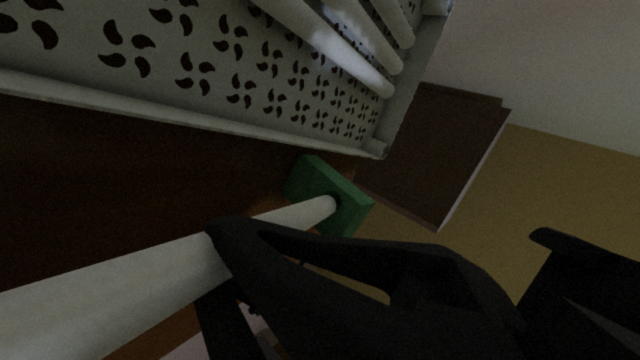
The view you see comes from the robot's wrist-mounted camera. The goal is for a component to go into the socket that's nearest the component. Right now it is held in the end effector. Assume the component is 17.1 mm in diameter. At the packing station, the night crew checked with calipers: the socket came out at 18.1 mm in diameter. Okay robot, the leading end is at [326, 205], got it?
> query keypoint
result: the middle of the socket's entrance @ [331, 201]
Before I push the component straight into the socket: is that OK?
Not yet. Swing the component's tail end 4 deg up in the image and 17 deg farther from the camera, pivoting on its leading end. Shift the component 3 mm up in the image and 2 mm closer to the camera. Then push it straight in.
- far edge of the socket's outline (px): [322, 202]
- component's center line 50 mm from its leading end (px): [302, 216]
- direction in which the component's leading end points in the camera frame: [0.32, -0.03, 0.95]
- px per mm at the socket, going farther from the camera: 1.0
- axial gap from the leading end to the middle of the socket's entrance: 5 mm
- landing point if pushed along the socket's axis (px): [329, 204]
